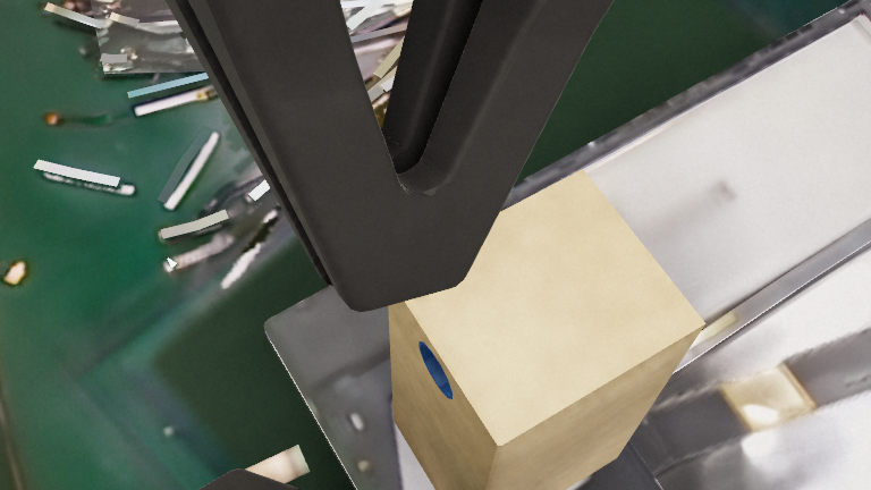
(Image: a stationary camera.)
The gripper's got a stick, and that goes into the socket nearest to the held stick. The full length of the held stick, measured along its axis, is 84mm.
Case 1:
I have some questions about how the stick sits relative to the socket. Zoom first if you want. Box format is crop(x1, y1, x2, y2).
crop(260, 250, 500, 490)
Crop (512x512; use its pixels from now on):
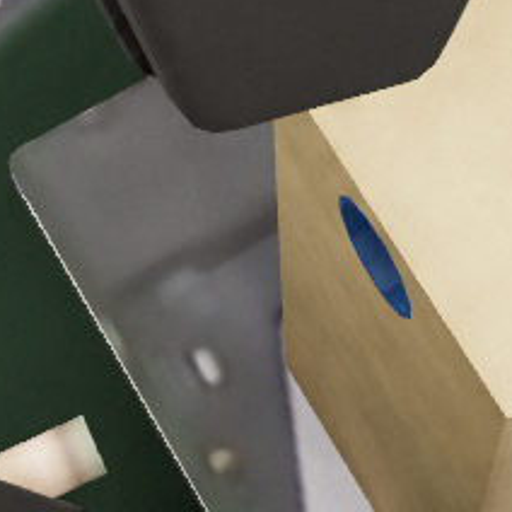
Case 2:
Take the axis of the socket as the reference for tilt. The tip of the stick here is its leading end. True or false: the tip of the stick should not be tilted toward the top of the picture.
False
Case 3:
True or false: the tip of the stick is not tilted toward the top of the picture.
True
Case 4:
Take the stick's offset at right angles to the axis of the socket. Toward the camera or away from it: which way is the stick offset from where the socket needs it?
Away
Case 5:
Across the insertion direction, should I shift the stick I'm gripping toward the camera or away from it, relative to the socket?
I should shift it toward the camera.
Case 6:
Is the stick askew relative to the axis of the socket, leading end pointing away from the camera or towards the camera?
Towards
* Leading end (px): [94, 444]
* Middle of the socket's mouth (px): [374, 257]
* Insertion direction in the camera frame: [0.86, -0.45, 0.26]
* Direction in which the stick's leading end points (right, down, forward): [0.90, -0.39, 0.18]
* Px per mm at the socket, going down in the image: 12.7
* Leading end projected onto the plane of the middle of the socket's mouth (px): [383, 280]
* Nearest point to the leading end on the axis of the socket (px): [83, 420]
